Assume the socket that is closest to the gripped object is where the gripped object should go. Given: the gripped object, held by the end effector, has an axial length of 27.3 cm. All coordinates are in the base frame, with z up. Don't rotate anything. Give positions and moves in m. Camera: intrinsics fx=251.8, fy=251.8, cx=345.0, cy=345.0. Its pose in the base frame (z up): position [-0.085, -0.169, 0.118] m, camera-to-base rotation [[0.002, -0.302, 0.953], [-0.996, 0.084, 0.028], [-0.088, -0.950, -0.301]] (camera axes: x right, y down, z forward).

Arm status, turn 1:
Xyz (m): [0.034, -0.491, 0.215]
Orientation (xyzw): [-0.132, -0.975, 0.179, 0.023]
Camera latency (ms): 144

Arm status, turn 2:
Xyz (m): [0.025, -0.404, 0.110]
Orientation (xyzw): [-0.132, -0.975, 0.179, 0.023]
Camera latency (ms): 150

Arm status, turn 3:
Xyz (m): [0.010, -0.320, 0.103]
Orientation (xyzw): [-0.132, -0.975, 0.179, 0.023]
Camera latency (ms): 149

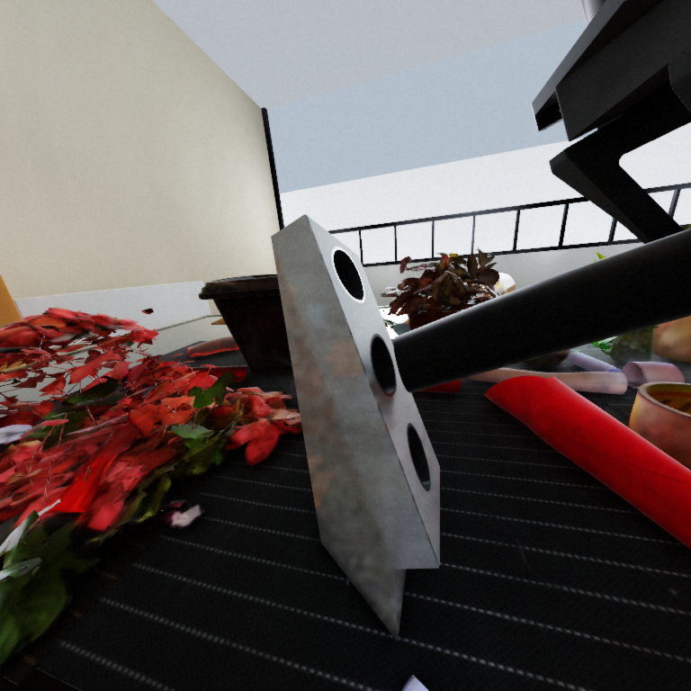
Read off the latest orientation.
[-0.132, -0.975, 0.179, 0.023]

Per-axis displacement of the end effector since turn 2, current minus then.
[-0.015, 0.084, -0.007]

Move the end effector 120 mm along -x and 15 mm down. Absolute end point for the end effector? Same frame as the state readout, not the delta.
[-0.110, -0.320, 0.088]
